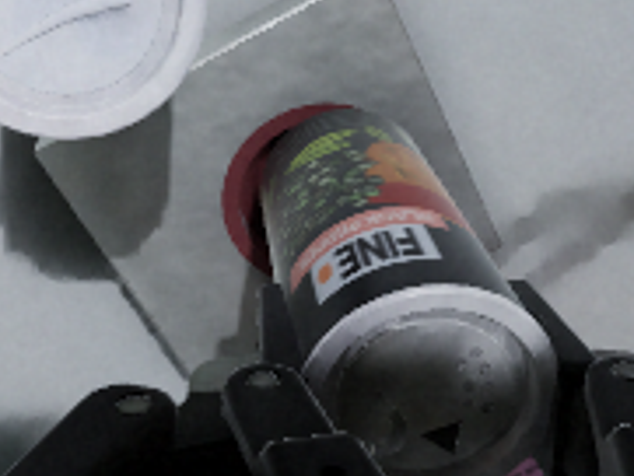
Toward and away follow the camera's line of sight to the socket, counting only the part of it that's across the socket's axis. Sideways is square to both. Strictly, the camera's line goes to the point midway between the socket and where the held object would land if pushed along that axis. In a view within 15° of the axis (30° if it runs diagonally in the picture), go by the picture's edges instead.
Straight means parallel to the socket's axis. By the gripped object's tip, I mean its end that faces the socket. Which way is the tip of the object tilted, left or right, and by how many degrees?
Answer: Right, 2 degrees

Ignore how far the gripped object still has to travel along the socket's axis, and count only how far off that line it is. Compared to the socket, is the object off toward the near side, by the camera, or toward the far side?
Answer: Toward the near side, 1.8 mm.

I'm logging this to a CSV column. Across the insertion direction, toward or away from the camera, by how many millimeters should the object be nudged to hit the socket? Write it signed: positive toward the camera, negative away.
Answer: -1.8

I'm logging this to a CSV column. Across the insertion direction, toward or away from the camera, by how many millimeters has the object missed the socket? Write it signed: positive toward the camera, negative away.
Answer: 1.8

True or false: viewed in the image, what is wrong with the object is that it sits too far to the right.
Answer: True

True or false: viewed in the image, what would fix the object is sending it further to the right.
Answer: False
